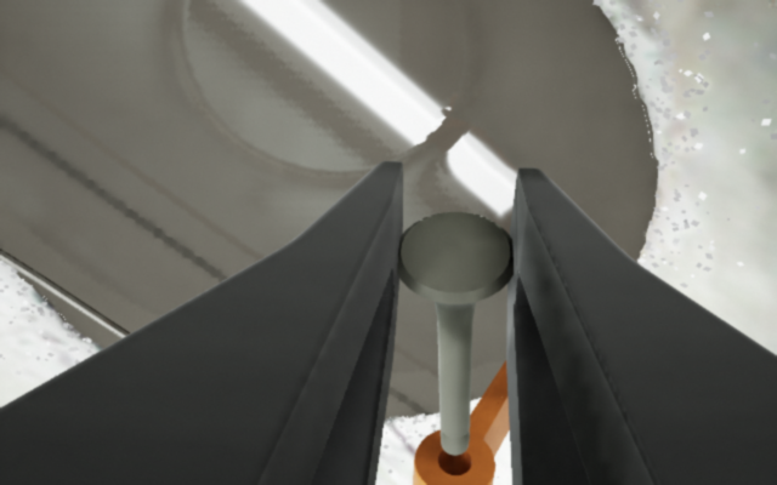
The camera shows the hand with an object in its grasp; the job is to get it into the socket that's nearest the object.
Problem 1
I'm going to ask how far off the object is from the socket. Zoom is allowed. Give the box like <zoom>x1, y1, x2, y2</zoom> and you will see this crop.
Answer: <zoom>350, 235, 600, 485</zoom>
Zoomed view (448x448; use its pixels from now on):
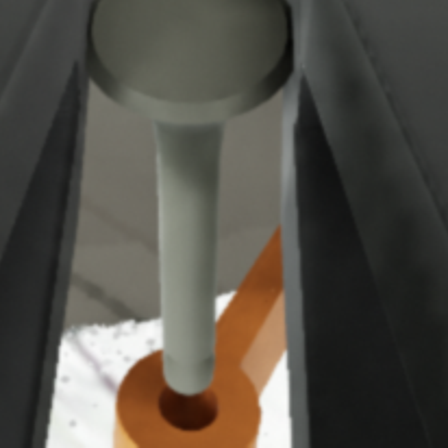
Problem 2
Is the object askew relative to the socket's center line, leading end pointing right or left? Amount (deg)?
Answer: Right, 3 deg
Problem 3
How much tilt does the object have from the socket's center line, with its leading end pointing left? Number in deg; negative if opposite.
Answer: -3
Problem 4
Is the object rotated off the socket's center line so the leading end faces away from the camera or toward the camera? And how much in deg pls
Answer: Away, 7 deg
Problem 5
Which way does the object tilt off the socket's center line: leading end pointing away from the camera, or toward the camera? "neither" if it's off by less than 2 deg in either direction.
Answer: Away
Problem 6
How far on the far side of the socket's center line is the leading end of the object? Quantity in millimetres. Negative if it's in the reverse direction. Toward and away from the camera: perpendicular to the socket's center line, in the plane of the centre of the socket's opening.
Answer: -0.5
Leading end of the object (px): x=188, y=372
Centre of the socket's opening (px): x=188, y=404
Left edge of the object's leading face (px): x=163, y=369
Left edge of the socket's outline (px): x=158, y=400
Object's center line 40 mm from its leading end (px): x=189, y=112
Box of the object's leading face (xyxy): [163, 349, 214, 395]
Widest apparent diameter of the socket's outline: 61 px
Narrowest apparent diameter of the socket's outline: 51 px
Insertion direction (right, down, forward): [-0.02, 0.76, 0.65]
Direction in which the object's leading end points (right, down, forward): [0.06, 0.67, 0.74]
